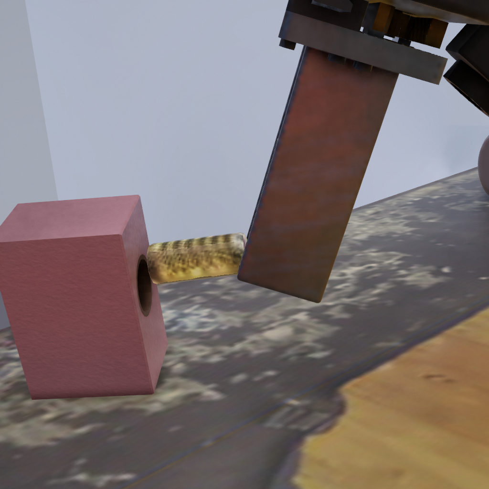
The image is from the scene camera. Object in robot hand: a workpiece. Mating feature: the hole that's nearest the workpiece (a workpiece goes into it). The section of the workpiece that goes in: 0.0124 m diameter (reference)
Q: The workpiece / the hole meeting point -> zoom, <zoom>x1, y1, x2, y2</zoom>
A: <zoom>100, 150, 290, 340</zoom>
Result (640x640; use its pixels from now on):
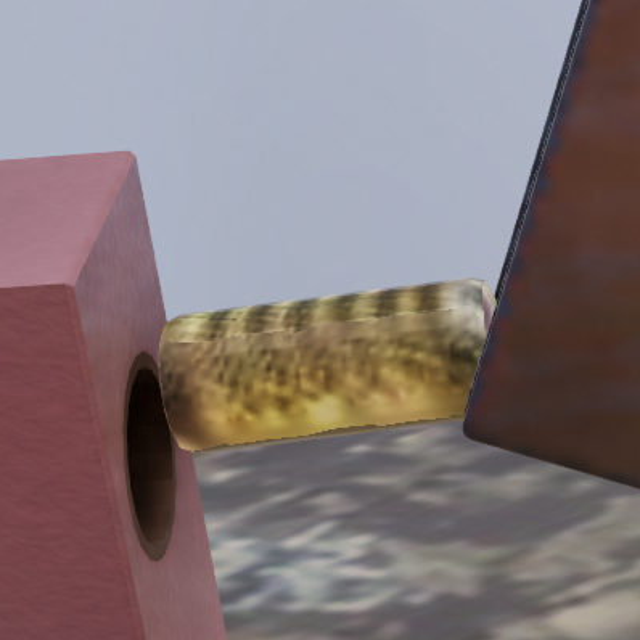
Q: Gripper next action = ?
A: Swing the workpiece's tail end 4° down in the image, pivoting on its leading end. Move the workpiece 0.0061 m down in the image and 0.0019 m away from the camera. Then slide it straight in.
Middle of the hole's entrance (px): [150, 456]
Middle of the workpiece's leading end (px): [171, 386]
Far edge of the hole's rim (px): [172, 454]
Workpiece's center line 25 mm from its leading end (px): [448, 350]
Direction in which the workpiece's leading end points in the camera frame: [-0.98, 0.13, 0.12]
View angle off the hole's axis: 76°
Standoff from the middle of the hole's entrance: 0.0027 m
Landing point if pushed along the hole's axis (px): [141, 388]
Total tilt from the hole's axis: 4°
